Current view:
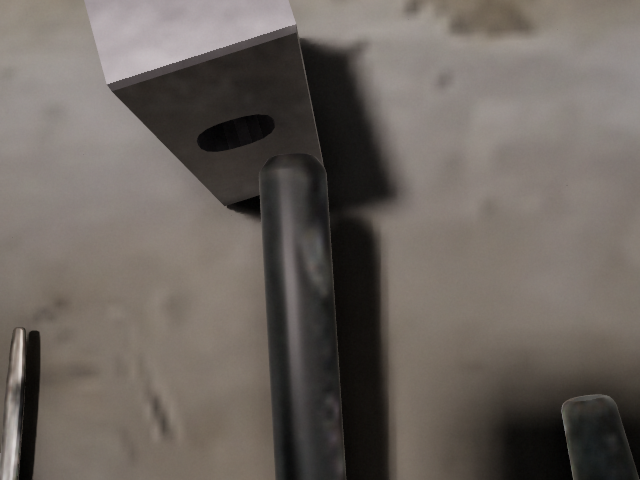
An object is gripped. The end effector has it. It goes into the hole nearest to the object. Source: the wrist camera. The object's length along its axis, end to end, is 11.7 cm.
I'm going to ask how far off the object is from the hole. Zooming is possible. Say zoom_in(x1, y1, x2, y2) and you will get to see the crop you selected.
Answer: zoom_in(90, 60, 460, 430)
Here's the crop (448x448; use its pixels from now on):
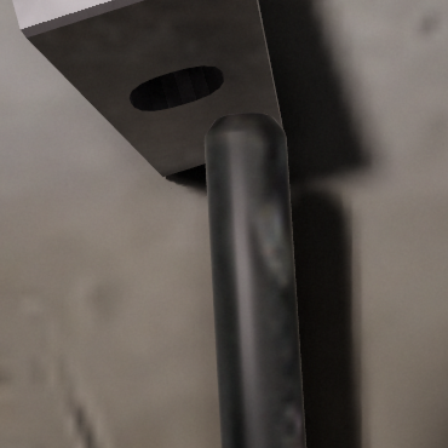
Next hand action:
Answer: Tilt the object's back end 14° right and 5° towards the camera, pivoting on its leading end. Shift the object 6 mm left and 2 mm towards the camera. Then slide it straight in.
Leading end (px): (244, 118)
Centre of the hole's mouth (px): (177, 89)
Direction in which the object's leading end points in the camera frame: [-0.06, -0.99, 0.09]
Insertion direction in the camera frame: [-0.30, -0.94, 0.17]
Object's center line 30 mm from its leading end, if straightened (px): (329, 391)
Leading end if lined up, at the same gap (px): (188, 127)
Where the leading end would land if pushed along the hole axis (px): (232, 81)
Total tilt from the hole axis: 14°
